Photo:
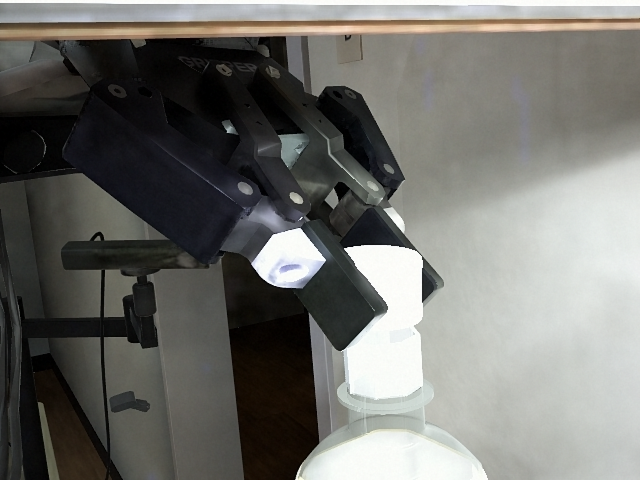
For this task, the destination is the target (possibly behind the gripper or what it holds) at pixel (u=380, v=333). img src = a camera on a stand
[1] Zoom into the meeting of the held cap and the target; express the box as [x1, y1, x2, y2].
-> [280, 190, 450, 360]
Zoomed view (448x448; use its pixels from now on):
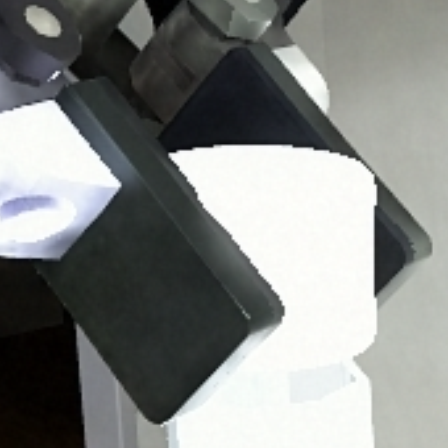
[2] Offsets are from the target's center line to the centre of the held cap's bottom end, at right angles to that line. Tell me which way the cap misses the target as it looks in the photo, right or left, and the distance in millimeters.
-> Left, 1.5 millimeters
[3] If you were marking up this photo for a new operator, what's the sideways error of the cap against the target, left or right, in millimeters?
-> Left, 1.5 mm
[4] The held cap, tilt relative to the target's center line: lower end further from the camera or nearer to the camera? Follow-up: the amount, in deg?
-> 0.7° further
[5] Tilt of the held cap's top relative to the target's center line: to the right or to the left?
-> right
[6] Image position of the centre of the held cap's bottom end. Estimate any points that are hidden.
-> x=249, y=333
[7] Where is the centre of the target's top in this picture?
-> x=264, y=378
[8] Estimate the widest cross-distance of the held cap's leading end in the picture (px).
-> 247
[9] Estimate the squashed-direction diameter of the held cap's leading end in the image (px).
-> 74
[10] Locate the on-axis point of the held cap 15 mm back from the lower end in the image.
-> x=251, y=218
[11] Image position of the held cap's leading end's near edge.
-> x=251, y=372
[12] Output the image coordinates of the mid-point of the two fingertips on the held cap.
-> x=305, y=338
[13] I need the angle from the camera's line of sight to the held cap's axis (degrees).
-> 72.7
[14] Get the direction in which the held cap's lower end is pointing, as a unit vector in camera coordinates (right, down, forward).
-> [0.00, 0.98, 0.19]
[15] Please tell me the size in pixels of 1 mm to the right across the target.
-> 7.9
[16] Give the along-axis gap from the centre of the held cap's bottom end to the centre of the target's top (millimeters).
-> 5.7
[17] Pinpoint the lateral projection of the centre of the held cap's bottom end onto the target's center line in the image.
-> x=261, y=334
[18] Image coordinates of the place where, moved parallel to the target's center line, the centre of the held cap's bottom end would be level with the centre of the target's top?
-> x=252, y=376
